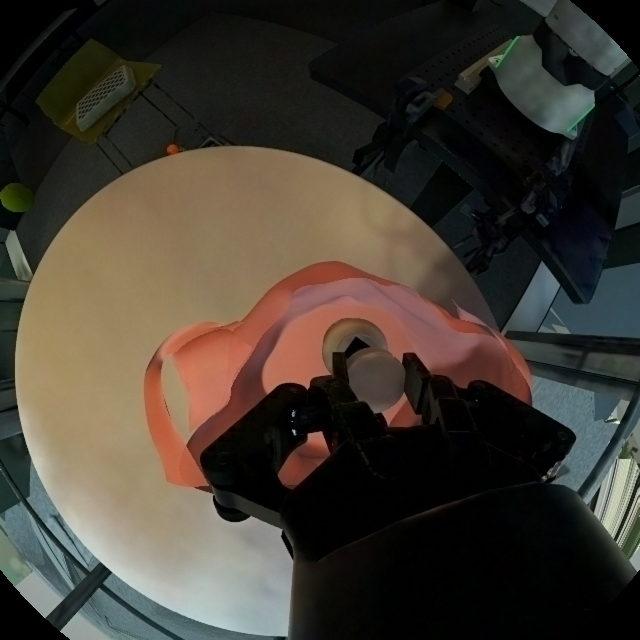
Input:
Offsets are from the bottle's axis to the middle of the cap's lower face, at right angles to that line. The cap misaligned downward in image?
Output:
Yes
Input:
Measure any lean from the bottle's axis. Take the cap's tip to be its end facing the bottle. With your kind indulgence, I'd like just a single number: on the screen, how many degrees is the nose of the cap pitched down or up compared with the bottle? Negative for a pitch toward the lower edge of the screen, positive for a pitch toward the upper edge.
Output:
+9°
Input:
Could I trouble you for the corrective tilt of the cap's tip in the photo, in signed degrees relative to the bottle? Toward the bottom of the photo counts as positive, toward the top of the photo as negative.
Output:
+9°
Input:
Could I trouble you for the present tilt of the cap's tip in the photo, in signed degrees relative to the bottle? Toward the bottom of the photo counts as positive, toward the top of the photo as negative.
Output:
-9°
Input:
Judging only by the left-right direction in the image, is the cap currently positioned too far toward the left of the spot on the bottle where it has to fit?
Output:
No
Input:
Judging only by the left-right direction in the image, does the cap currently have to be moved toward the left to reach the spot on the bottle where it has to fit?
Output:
Yes
